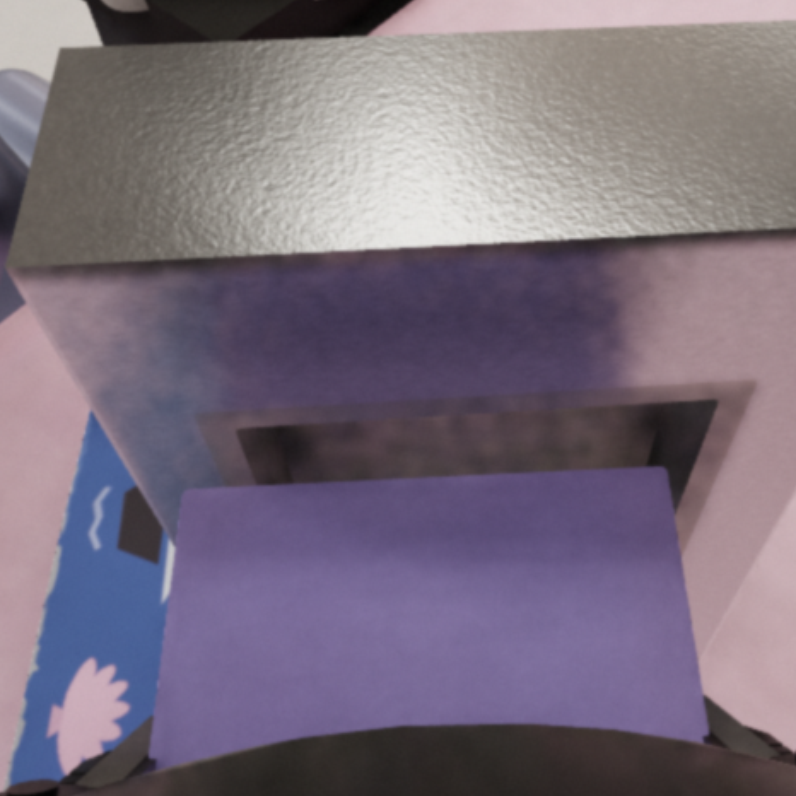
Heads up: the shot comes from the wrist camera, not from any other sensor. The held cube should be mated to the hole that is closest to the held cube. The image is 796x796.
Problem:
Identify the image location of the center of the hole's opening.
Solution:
[480, 519]

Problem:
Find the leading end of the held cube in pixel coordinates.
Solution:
[429, 558]

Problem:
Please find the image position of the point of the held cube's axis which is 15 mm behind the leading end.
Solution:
[433, 647]

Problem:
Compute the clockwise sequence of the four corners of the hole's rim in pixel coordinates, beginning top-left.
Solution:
[234, 428], [719, 399], [652, 582], [304, 607]

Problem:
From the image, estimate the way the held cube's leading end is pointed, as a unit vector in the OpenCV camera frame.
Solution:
[-0.08, -0.85, 0.51]

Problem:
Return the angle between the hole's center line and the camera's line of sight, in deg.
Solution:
65 deg

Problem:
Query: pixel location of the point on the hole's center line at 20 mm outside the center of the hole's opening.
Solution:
[488, 626]

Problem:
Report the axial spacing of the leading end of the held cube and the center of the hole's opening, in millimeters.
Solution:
9.3 mm

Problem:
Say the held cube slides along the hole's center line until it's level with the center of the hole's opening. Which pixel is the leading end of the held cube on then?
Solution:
[427, 509]

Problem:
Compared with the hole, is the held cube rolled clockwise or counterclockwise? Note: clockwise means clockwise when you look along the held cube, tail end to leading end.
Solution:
clockwise

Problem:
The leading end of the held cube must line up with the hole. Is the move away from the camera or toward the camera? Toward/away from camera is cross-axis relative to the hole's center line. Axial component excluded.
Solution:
away

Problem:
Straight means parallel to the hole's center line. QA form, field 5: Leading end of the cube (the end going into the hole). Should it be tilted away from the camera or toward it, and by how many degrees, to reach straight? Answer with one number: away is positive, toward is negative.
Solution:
3°

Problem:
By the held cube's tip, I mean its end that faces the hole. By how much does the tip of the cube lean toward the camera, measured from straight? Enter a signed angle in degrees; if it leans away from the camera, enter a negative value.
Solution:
3°

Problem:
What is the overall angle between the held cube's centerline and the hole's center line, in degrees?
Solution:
3 deg
